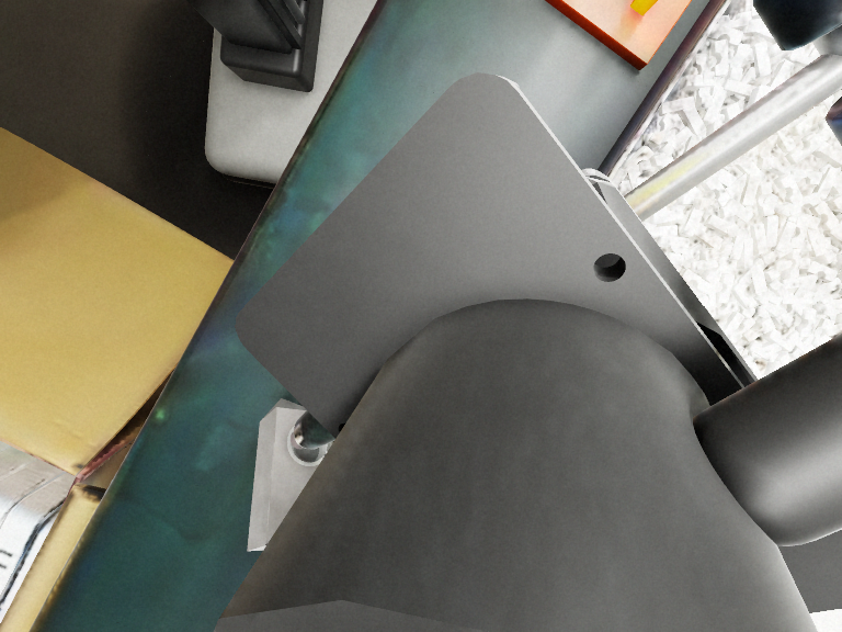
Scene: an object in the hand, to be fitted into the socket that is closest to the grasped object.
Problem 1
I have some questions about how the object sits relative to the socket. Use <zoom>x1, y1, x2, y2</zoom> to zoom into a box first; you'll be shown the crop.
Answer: <zoom>230, 390, 340, 500</zoom>
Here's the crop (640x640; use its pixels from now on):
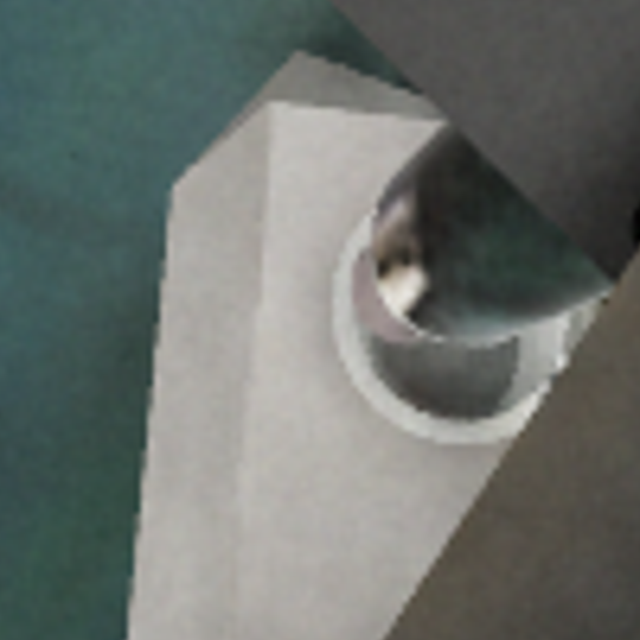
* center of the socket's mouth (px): [463, 307]
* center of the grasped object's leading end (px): [392, 295]
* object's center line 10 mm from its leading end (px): [457, 251]
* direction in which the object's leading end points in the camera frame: [-0.71, 0.53, 0.47]
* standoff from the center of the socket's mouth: 3.1 mm
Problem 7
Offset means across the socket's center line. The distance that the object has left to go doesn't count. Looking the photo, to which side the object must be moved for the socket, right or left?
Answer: Right
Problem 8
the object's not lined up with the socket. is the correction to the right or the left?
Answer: to the right
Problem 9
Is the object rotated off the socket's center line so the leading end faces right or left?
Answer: left
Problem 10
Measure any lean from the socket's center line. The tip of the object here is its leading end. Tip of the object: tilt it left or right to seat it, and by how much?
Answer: Right by 10°
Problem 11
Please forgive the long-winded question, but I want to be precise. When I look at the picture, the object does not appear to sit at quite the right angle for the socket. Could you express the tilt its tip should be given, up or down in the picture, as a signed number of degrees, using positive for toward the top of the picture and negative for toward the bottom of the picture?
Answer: +9°
